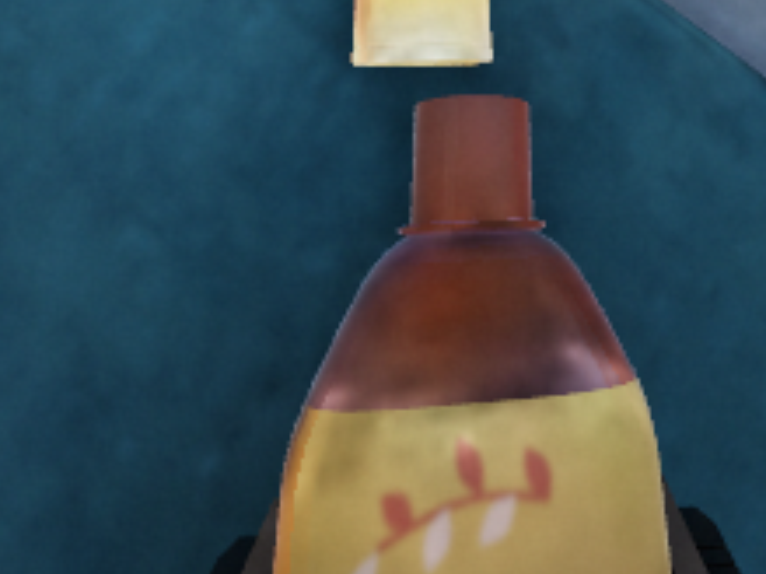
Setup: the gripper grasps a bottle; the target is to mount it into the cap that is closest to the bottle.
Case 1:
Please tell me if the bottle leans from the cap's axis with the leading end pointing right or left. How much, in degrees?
0 deg
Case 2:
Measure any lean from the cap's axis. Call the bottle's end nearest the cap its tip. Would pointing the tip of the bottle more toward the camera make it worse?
No
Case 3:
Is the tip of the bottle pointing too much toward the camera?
No
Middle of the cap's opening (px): (423, 63)
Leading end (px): (471, 105)
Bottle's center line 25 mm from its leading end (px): (474, 232)
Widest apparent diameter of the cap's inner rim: 117 px
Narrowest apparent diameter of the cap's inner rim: 5 px
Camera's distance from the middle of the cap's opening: 16.3 cm
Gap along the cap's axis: 9.4 mm
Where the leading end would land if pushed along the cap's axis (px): (471, 61)
